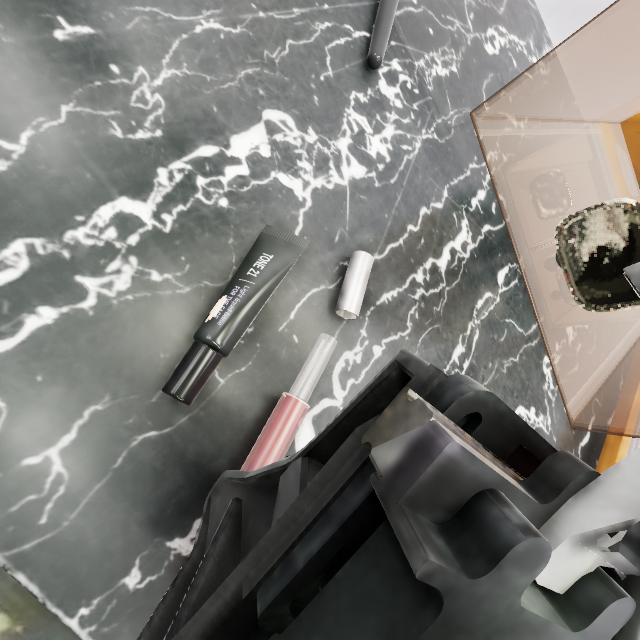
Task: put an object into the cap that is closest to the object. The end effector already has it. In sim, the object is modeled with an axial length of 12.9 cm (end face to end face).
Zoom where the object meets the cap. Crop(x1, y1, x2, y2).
crop(290, 280, 430, 420)
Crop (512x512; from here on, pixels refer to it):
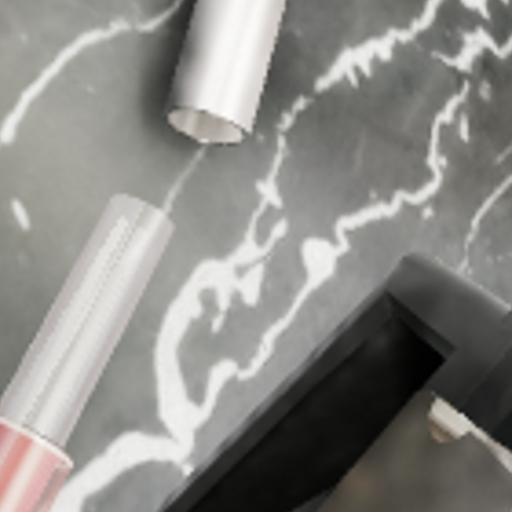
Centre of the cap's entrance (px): (205, 127)
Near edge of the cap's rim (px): (209, 114)
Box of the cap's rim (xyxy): [169, 110, 241, 143]
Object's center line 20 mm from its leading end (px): (80, 331)
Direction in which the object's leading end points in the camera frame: [0.45, -0.80, 0.40]
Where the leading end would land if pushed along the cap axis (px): (175, 104)
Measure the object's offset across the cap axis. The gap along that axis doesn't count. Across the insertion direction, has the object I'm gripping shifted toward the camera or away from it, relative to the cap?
It has shifted toward the camera.
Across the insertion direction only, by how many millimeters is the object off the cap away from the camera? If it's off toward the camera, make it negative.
-6.0 mm
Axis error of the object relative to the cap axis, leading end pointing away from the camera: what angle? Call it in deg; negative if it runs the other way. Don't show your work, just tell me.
6
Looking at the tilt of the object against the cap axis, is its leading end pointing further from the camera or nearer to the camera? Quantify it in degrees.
6° further
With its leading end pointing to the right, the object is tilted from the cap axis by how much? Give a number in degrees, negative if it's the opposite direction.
11
